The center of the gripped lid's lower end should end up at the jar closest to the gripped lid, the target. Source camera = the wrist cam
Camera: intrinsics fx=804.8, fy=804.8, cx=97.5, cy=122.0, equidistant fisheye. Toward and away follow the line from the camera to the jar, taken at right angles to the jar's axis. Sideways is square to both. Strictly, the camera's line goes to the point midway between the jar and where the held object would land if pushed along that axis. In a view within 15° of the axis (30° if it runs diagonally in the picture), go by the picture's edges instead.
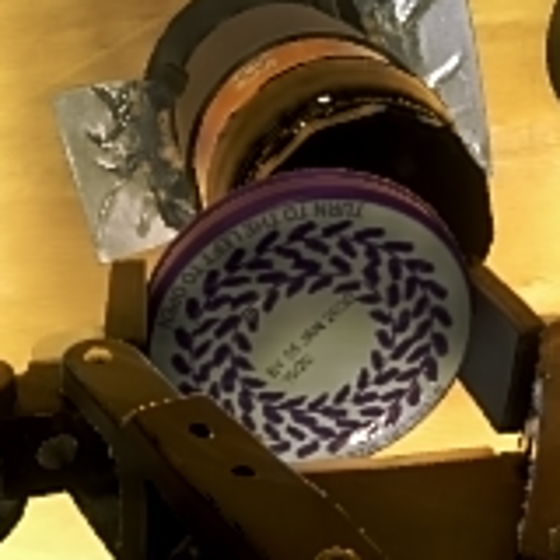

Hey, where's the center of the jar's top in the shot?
[373, 242]
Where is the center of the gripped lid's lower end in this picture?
[306, 324]
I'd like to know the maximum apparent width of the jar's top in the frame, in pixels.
262
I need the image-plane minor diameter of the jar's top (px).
229
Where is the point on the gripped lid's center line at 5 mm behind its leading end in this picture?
[311, 338]
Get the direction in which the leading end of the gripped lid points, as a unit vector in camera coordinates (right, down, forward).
[0.05, -0.31, 0.95]
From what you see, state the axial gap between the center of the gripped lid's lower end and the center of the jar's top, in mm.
23
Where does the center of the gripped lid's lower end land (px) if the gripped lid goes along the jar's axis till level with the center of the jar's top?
[288, 276]
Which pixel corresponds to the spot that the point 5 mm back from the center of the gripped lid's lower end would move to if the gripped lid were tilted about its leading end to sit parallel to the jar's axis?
[311, 336]
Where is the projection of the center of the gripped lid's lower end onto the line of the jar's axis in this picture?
[402, 286]
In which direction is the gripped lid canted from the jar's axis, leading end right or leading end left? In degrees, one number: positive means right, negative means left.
+2
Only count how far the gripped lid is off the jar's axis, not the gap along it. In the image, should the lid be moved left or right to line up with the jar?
Right
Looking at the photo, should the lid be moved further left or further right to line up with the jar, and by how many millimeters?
Further right, 20 mm
